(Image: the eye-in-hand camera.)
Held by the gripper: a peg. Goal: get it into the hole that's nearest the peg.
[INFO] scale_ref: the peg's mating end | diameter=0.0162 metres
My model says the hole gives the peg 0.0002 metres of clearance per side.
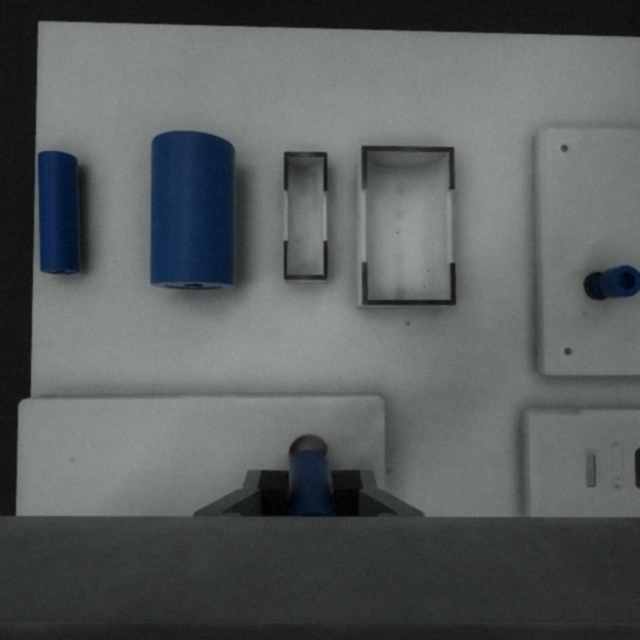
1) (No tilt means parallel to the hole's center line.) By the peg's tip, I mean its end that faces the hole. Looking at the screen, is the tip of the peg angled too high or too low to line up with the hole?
Too high

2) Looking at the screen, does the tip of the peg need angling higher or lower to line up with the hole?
Lower

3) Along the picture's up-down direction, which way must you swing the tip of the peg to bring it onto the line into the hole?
Downward

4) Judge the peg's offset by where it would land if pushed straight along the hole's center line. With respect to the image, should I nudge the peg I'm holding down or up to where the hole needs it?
up

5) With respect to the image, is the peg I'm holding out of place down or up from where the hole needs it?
down

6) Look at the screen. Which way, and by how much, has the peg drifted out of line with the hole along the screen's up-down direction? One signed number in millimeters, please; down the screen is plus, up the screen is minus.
+4.9 mm
